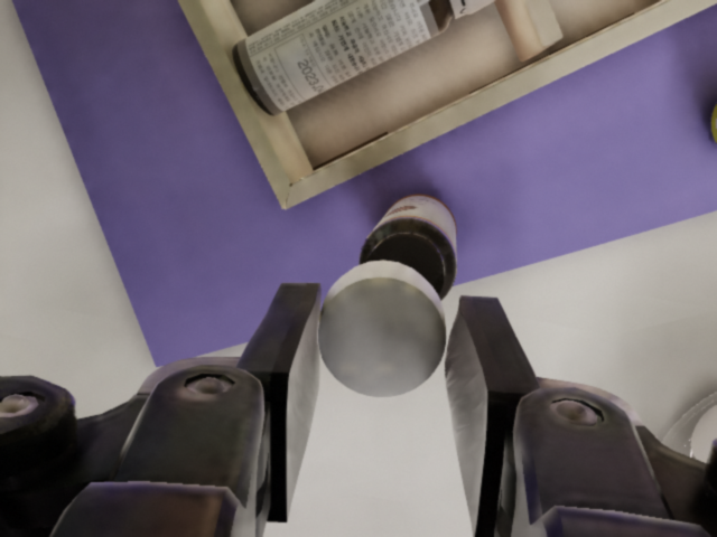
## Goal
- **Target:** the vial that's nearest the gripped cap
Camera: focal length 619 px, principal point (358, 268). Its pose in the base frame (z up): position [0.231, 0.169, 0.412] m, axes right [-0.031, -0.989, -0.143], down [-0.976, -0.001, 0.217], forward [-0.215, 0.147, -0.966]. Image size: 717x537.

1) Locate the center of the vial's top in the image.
(404, 275)
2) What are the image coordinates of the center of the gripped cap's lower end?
(382, 314)
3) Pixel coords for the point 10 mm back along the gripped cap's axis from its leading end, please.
(381, 332)
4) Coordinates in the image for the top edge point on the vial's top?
(404, 236)
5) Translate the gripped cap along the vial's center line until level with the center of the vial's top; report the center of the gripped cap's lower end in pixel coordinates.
(395, 278)
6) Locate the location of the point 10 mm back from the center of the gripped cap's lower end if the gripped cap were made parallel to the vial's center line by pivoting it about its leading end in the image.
(376, 331)
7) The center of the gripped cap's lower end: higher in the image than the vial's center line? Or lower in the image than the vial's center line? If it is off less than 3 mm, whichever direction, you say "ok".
ok
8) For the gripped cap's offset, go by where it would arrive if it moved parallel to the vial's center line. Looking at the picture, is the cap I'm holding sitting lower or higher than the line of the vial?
lower
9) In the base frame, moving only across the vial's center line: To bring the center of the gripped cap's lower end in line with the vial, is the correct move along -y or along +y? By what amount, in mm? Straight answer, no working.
1.9 mm -y
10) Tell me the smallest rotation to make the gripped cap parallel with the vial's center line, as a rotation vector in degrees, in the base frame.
[-5, 1, 0]
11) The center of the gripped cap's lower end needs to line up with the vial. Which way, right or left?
right
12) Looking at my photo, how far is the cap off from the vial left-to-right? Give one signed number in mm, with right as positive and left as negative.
-1.9 mm
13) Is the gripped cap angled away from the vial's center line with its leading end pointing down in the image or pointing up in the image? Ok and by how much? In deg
0.7 degrees up
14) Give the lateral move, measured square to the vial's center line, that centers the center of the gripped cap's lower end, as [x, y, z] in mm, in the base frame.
[0.7, -1.9, 0.0]
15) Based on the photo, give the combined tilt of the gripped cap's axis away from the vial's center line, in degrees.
5.0
